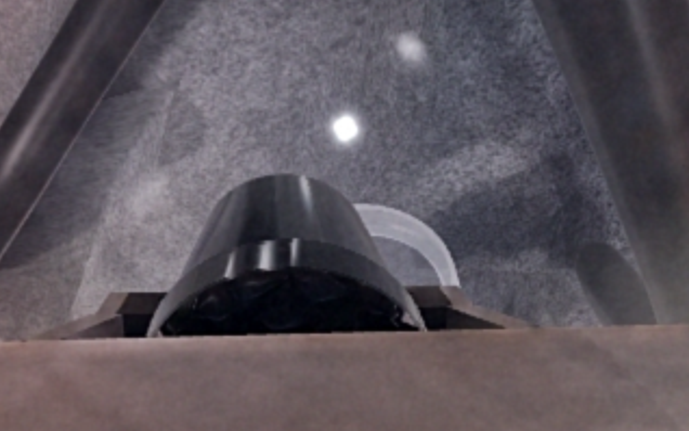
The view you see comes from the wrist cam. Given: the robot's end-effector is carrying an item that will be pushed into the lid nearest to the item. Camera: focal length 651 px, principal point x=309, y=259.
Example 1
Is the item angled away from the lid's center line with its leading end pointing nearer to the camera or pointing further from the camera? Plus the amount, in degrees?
Further, 1°

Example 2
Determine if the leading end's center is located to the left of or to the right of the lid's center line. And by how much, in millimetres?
Left, 21.8 mm

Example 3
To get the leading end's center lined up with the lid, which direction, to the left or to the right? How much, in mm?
Right, 21.8 mm

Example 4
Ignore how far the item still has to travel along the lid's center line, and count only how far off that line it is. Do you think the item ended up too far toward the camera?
Yes

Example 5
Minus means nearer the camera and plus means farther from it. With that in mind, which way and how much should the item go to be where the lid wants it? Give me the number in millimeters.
+29.5 mm

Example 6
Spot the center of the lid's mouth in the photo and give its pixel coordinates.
x=358, y=313

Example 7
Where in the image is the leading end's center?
x=284, y=249

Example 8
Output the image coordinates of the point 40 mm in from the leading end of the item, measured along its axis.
x=286, y=325

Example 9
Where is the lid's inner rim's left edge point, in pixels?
x=269, y=322

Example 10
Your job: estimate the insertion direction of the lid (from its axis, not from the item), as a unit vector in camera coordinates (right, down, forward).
[-0.03, -0.51, 0.86]

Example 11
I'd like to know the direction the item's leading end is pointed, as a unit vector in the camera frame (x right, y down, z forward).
[-0.05, -0.49, 0.87]

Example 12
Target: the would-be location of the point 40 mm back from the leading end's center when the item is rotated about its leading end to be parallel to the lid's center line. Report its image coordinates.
x=283, y=327

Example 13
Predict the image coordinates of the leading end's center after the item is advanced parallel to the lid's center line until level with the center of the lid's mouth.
x=284, y=243
